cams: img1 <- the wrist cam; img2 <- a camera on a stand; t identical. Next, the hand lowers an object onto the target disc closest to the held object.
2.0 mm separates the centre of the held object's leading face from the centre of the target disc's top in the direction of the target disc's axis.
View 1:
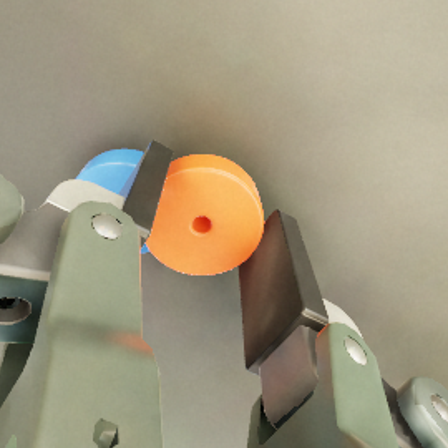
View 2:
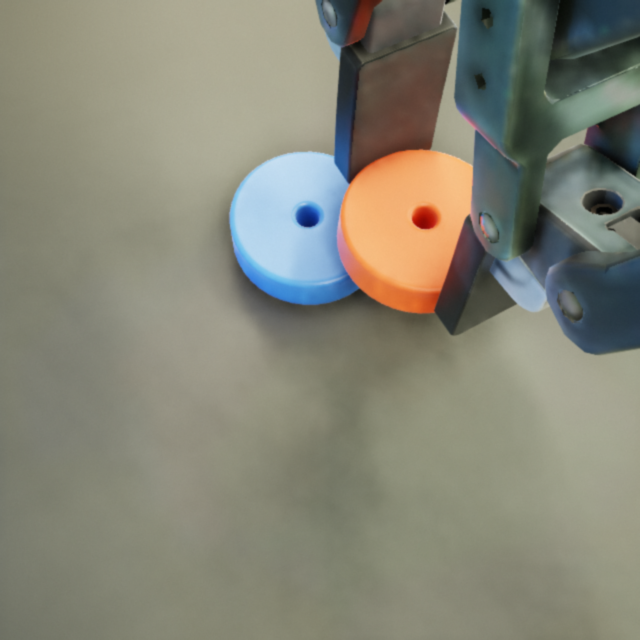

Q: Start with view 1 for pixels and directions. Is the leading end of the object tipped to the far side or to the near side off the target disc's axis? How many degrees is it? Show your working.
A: Leading end at (202, 206)
10 mm back along its center line: (201, 226)
If it were straight, that would be at (200, 227)
The difference has a component of 1.7 px to the near side
At about 2.98 px/mm, that's 1.7 / 2.98 = 0.6 mm
Its tail end leans asin(0.6 / 10) = 3° that way, so its leading end points to the far side
Final answer: 3° to the far side
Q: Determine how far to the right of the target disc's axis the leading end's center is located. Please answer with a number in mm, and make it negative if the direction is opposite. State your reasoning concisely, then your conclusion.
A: Leading end at (202, 206), target disc at (123, 212)
Gap along the axis ≈ 2.0 mm
Pushed straight on, it lands at (202, 202)
Its miss has a component of 74.1 px right
Scale that way ≈ 3.27 px/mm
Offset = 74.1 / 3.27 = 22.7 mm
Final answer: +22.7
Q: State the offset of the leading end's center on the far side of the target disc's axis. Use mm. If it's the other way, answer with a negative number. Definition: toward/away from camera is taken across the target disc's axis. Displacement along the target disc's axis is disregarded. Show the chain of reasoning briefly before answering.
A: View 1: leading end at (202, 206), target disc at (123, 212)
View 2: leading end at (416, 243), target disc at (307, 215)
Let g be the gap along the axis, d the offset away from view 1's camera, and s the offset to the right in view 1
s ≈ 22.7 mm
In view 1 it looks -9.3 mm out along the axis: 0.62 g + 0.78 d - 0.12 s = -9.3
In view 2 it looks -6.2 mm out along the axis: 0.54 g - 0.6 d - 0.59 s = -6.2
Solving: g = 2.1 mm, d = -10.1 mm
Final answer: -10.1
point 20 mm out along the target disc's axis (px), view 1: (105, 257)
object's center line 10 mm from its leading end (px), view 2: (424, 217)
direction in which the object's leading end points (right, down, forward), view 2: [-0.06, 0.46, 0.89]
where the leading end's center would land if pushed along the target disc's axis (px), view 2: (415, 248)
